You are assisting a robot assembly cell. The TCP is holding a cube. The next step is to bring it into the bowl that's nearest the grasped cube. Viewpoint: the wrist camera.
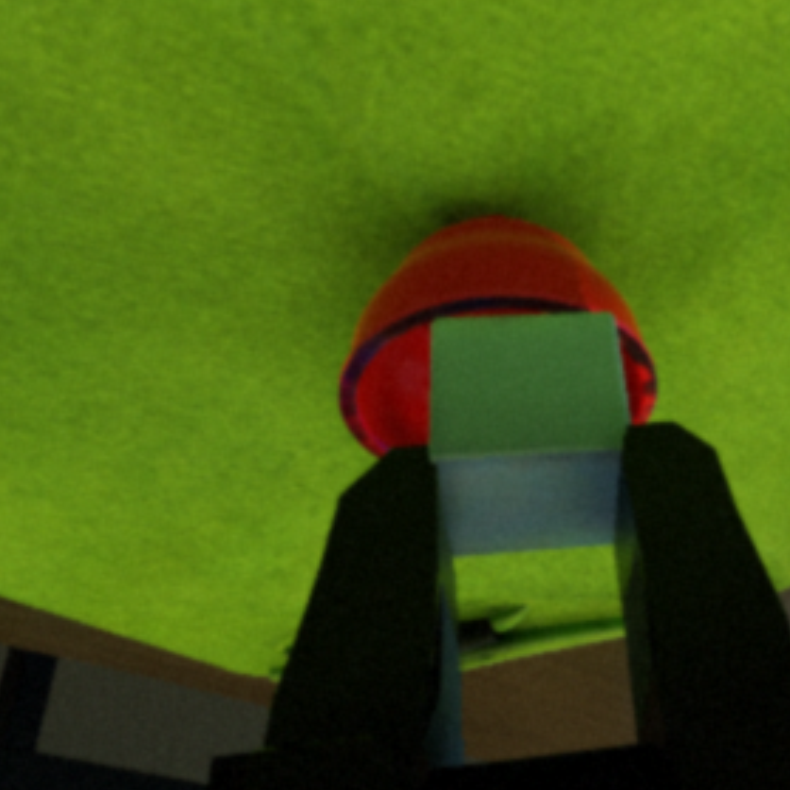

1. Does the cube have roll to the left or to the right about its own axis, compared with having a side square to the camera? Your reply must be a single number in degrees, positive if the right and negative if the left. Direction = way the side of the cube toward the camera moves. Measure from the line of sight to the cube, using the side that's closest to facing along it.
1

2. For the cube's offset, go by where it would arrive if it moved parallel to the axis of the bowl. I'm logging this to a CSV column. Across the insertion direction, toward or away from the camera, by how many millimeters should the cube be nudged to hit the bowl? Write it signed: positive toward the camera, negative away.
-10.0

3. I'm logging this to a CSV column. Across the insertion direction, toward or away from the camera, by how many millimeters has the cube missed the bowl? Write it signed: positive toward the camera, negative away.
10.0

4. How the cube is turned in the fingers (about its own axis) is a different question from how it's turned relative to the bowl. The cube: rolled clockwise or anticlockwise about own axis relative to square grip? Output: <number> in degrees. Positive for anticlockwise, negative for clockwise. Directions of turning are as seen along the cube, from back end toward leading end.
-1

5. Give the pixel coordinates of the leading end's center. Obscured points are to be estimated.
(526, 368)

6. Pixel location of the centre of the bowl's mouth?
(503, 406)

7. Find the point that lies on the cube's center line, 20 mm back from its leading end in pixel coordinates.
(534, 484)

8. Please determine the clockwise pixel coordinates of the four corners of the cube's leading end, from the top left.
(430, 314), (614, 308), (607, 413), (446, 422)

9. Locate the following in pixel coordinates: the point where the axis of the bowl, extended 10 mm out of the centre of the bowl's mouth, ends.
(506, 460)

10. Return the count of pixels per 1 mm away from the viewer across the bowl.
4.0

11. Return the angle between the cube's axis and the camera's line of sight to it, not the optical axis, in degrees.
49°

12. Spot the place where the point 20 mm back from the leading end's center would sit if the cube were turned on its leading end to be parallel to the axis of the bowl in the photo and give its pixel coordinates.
(534, 486)

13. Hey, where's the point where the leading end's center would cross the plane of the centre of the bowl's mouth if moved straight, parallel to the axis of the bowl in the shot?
(525, 362)

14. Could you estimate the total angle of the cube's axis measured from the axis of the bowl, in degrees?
2°
